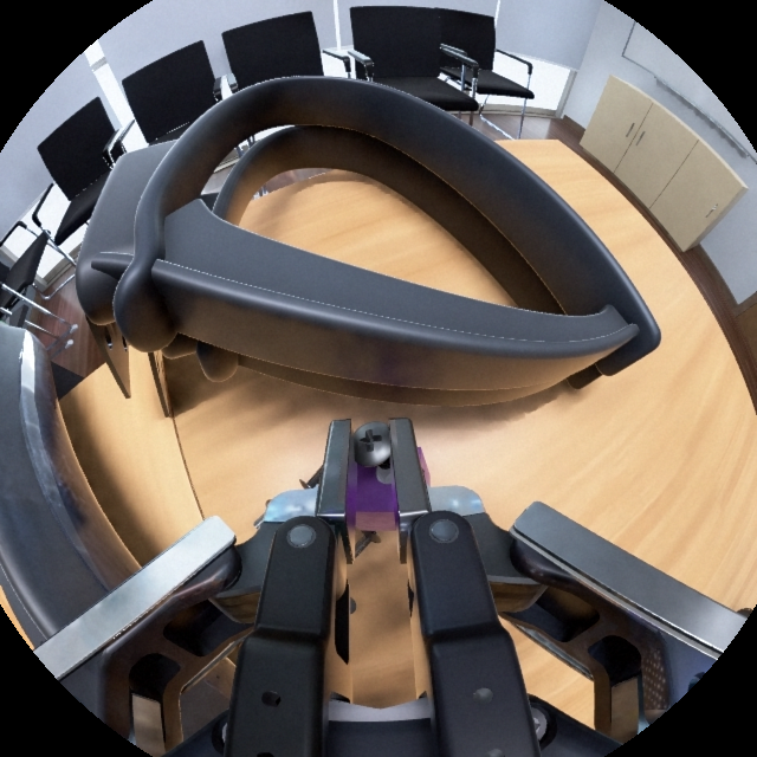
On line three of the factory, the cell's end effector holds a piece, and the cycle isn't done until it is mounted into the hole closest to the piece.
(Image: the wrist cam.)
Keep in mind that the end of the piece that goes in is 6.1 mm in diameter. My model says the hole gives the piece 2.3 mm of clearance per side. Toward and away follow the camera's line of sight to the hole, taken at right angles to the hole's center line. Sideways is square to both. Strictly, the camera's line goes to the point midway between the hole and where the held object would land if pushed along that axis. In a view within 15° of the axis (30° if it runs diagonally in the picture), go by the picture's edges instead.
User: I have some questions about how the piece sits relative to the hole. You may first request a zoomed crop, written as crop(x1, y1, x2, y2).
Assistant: crop(320, 400, 470, 550)
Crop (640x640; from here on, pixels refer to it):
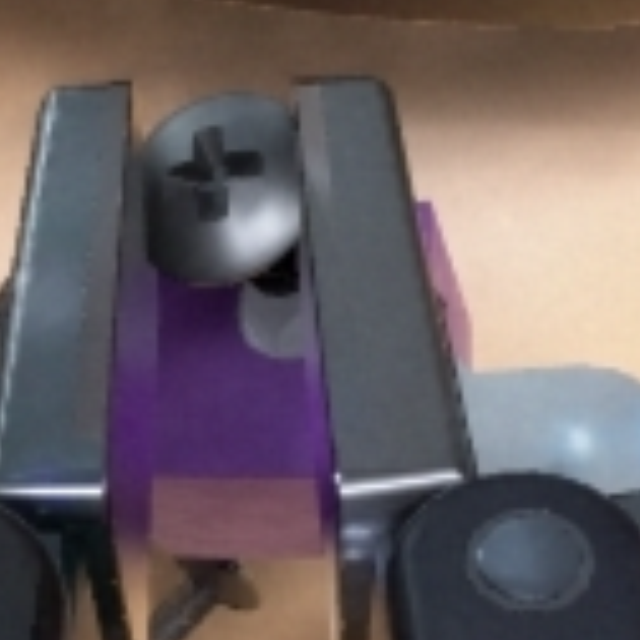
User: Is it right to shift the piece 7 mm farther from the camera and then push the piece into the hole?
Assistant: Not yet. Swing the piece's back end 5° right and 5° farther from the camera, pivoting on its leading end. Then make that move, and push it straight in.
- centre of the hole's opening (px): [296, 304]
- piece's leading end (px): [287, 266]
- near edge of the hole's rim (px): [321, 347]
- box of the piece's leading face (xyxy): [251, 231, 324, 301]
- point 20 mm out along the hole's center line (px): [236, 197]
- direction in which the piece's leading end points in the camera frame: [0.31, 0.58, 0.75]
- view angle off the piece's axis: 27°
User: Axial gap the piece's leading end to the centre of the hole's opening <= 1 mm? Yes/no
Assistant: no
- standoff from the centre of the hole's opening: 18 mm
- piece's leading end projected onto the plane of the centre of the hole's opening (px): [337, 356]
